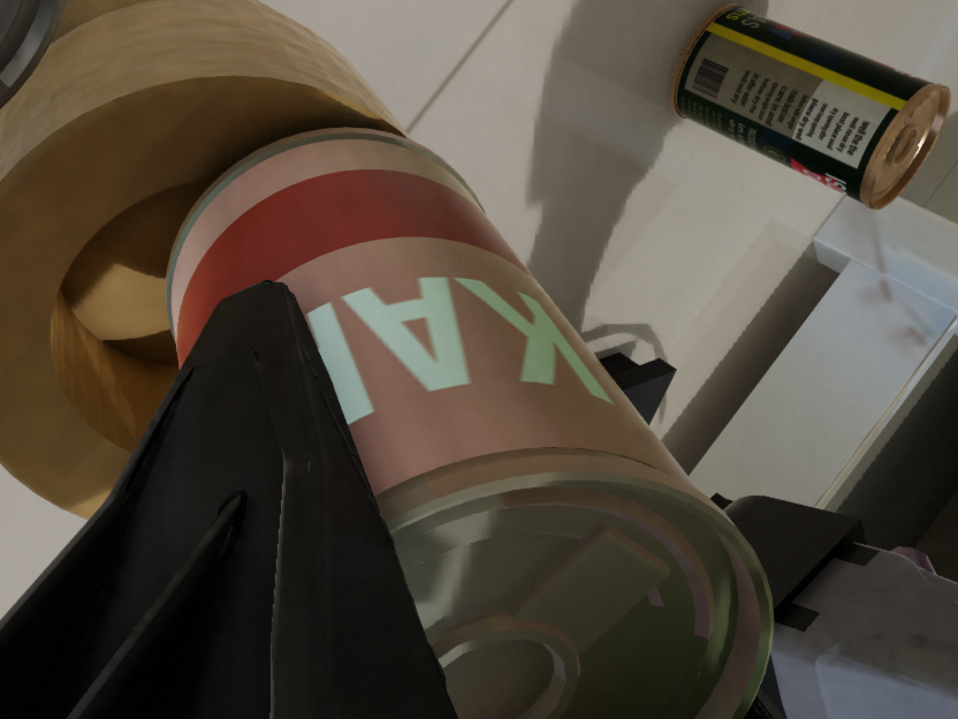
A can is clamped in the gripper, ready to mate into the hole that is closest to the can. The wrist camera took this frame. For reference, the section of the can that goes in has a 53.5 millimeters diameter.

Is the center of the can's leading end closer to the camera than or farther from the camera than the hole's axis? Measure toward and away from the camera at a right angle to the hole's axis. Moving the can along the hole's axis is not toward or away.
closer

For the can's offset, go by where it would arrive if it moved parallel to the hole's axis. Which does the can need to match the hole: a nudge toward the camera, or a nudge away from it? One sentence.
It needs a nudge away from the camera.

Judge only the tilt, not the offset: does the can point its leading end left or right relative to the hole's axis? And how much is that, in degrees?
right, 1 degree

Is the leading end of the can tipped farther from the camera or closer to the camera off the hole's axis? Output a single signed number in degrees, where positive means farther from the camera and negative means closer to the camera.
1

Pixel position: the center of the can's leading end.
[331, 281]

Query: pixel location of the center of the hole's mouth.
[222, 331]

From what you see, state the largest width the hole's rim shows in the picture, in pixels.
339 px

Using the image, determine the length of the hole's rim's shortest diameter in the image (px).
284 px

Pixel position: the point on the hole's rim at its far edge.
[271, 454]

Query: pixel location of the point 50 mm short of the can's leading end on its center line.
[417, 485]

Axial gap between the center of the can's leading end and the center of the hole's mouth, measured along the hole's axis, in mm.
3.1 mm

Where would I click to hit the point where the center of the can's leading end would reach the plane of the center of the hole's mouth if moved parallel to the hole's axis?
[327, 272]
